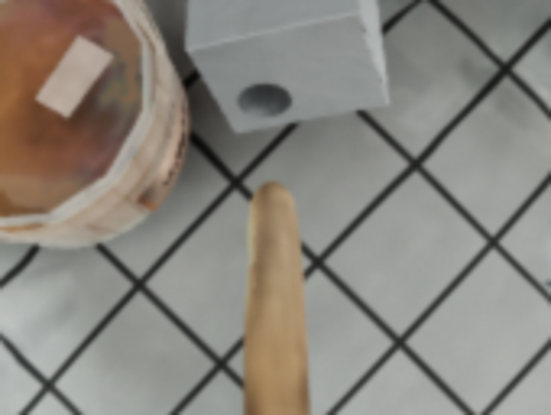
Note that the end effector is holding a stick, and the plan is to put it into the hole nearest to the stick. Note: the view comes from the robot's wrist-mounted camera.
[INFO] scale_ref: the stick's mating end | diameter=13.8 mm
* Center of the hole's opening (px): (264, 100)
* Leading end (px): (272, 188)
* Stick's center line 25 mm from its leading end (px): (274, 273)
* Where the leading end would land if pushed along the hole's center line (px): (270, 98)

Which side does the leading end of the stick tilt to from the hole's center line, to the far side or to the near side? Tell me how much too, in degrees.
2 degrees to the far side
